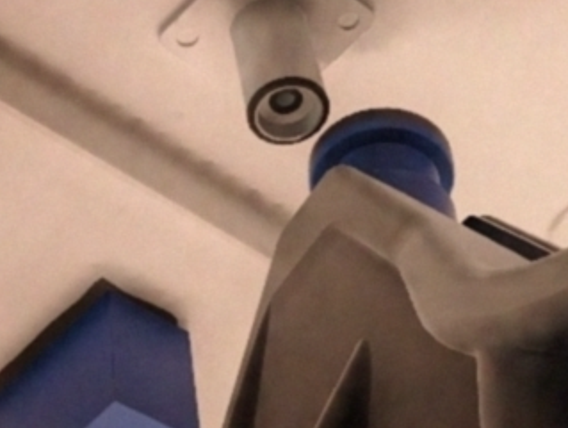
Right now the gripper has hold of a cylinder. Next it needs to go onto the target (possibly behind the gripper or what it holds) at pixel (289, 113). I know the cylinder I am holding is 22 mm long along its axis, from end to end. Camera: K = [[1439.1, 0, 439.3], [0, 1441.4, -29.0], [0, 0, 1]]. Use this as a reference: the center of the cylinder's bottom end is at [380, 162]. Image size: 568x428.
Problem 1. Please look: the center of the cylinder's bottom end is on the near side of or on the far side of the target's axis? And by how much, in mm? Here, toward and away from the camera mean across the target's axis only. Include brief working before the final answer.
Leading end at [380, 162], target at [289, 113]
Gap along the axis ≈ 2.8 mm
Pushed straight on, it lands at [375, 145]
Its miss has a component of 53.5 px to the far side
Scale that way ≈ 7.66 px/mm
Offset = 53.5 / 7.66 = 7.0 mm
Answer: far side, 7.0 mm

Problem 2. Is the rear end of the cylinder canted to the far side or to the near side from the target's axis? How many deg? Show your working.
If it were straight, the cylinder would be seen about 41° from end-on
It's seen about 40° from end-on
Its rear end leans 41 - 40 = 1° to the near side, so its leading end points to the far side
Answer: near side, 1 degree

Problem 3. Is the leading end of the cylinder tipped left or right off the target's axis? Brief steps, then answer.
Leading end at [380, 162]
10 mm back along its center line: [387, 229]
If it were straight, that would be at [400, 228]
The difference has a component of 12.8 px left
At about 10.47 px/mm, that's 12.8 / 10.47 = 1.2 mm
Its rear end leans asin(1.2 / 10) = 7° that way, so its leading end points right
Answer: right
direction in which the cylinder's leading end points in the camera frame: [-0.11, -0.53, 0.84]
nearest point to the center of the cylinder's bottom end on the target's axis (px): [293, 131]
